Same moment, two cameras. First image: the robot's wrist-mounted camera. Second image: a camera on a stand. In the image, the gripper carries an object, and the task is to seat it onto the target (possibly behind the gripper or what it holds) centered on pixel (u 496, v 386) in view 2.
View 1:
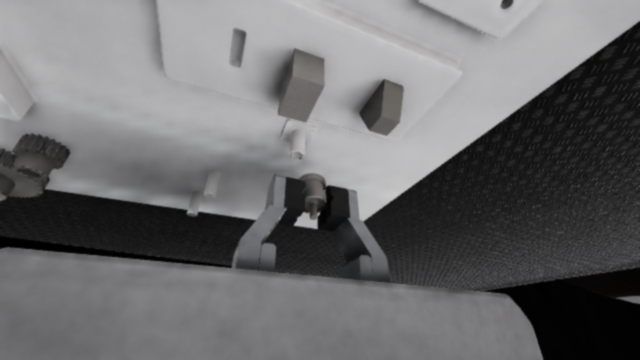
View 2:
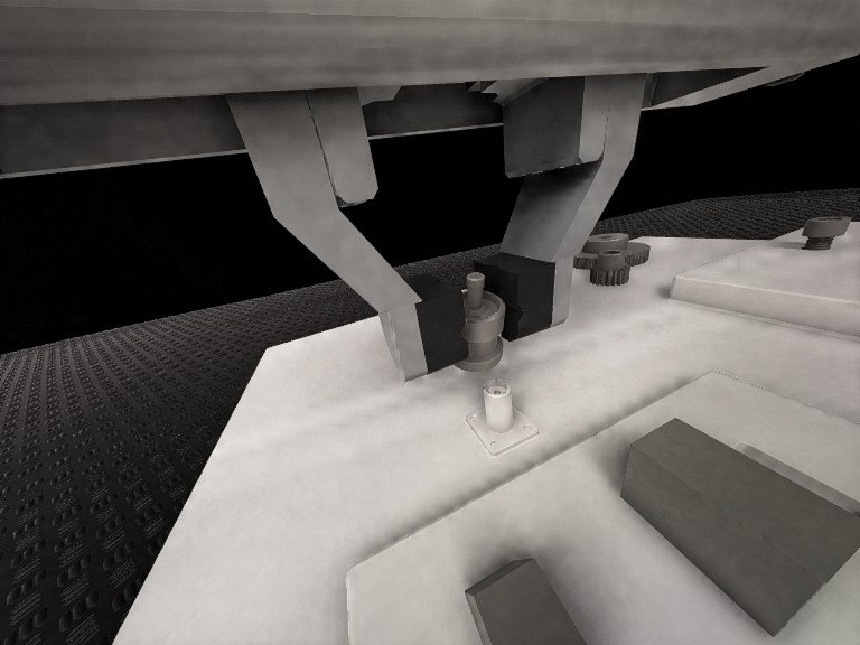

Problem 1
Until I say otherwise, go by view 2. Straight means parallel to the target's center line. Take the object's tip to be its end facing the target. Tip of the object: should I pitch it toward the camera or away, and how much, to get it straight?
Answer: Toward, 12°
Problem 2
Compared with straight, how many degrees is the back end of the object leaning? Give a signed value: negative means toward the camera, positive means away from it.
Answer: -12°
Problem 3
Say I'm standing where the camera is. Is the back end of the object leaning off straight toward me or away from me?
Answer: Toward
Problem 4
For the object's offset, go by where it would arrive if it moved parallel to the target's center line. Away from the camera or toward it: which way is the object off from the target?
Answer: toward
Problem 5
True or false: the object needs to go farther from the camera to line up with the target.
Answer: True
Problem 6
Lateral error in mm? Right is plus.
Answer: -5.4 mm
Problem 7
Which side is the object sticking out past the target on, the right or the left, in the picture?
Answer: left
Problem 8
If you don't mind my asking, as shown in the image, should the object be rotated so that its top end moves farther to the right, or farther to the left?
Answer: Its top end should move 7° farther to the left.
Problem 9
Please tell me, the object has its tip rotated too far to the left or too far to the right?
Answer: Too far to the left.
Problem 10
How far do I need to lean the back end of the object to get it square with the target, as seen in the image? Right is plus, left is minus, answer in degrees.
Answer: -7°
